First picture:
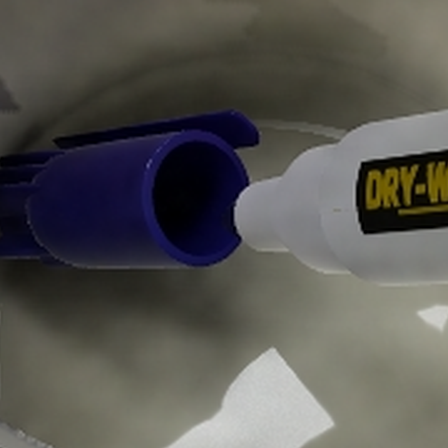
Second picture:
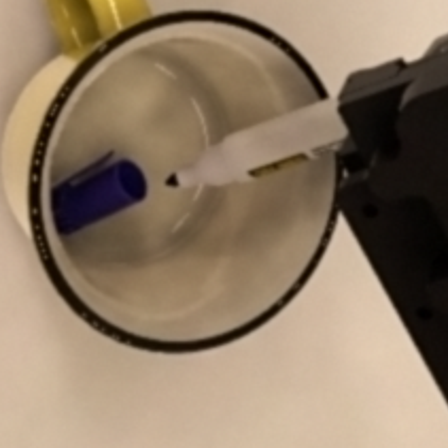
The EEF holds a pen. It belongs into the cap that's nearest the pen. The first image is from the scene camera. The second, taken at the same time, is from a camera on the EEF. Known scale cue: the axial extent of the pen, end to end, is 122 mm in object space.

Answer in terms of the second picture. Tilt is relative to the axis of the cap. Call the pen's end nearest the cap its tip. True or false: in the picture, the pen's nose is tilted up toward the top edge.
True

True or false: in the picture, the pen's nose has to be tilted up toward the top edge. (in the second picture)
False

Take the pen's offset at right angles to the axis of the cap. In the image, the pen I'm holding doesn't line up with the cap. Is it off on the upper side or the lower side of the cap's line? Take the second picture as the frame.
lower

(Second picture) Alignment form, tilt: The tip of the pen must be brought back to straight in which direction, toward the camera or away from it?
The tip must be brought back 4° toward the camera.

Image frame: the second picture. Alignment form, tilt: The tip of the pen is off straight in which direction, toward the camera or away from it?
The tip is off straight by 4° away from the camera.

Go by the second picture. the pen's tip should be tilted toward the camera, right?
yes
